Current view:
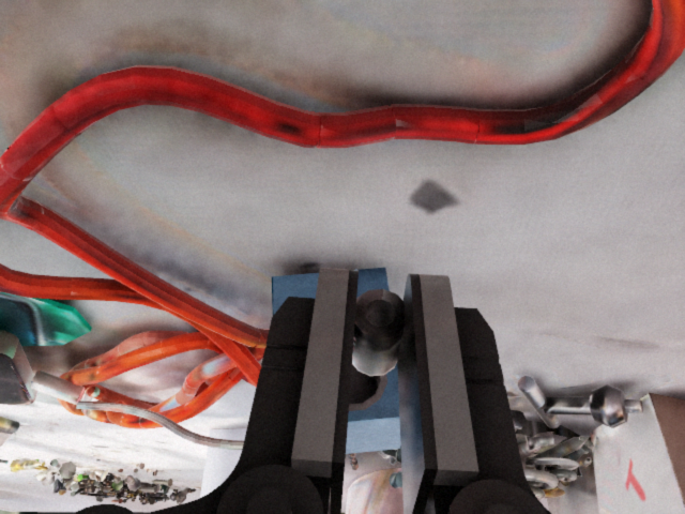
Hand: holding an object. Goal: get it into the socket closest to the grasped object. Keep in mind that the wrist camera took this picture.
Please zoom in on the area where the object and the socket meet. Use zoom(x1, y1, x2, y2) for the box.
zoom(240, 274, 480, 514)
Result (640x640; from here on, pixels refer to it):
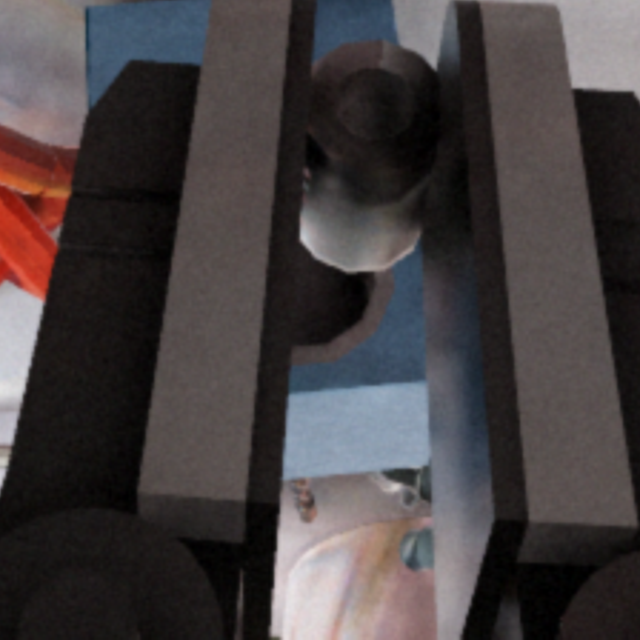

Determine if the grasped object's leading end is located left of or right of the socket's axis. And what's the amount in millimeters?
Right, 4.5 mm

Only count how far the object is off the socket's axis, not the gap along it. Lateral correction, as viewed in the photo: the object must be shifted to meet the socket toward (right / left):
Left

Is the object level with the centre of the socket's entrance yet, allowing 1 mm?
No
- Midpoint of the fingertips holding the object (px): (371, 164)
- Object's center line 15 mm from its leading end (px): (372, 119)

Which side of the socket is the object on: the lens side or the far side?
the lens side

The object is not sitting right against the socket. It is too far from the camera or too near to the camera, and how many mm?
Too near to the camera, by 4.9 mm.
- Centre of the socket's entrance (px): (299, 272)
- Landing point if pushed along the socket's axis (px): (345, 327)

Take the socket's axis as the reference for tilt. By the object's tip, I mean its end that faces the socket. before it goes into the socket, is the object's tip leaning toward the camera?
yes

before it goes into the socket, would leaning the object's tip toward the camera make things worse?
yes
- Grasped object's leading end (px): (356, 218)
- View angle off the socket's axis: 20.6°
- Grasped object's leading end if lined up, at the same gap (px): (302, 155)
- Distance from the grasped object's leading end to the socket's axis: 6.7 mm
